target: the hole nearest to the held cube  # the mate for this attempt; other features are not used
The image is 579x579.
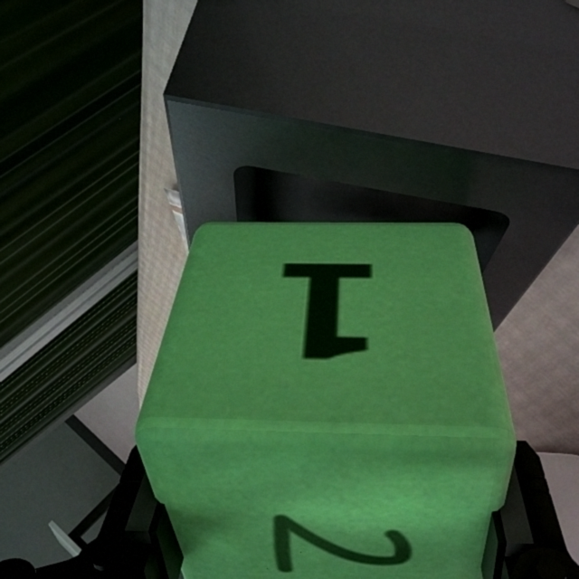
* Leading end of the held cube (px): (336, 317)
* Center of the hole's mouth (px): (357, 259)
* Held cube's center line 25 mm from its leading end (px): (333, 381)
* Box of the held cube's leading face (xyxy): [199, 219, 476, 397]
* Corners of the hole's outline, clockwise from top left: (233, 162), (522, 216), (449, 331), (238, 290)
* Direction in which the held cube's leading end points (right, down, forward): [0.08, -0.65, 0.75]
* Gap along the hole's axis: 19.7 mm
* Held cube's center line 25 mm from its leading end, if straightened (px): (321, 397)
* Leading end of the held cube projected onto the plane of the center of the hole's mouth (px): (346, 260)
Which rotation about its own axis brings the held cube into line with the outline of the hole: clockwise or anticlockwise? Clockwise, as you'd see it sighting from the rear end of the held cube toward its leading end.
Clockwise
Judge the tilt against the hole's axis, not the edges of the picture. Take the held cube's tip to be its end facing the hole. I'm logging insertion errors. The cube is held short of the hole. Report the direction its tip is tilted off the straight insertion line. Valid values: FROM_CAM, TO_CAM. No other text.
FROM_CAM
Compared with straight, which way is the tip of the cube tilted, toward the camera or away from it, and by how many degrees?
Away from the camera, 21°
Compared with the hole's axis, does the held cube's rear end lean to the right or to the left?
Right
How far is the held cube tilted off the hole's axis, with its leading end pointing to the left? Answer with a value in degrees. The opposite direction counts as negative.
+6
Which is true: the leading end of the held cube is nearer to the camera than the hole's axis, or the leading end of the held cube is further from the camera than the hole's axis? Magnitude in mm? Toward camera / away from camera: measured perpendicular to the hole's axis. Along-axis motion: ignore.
1.5 mm further
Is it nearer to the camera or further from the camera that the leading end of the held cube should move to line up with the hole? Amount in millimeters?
1.5 mm nearer
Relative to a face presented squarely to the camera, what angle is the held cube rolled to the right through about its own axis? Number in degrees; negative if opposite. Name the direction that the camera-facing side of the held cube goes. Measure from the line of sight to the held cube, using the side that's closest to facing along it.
-2
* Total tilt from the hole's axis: 22°
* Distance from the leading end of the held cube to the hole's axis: 3.7 mm
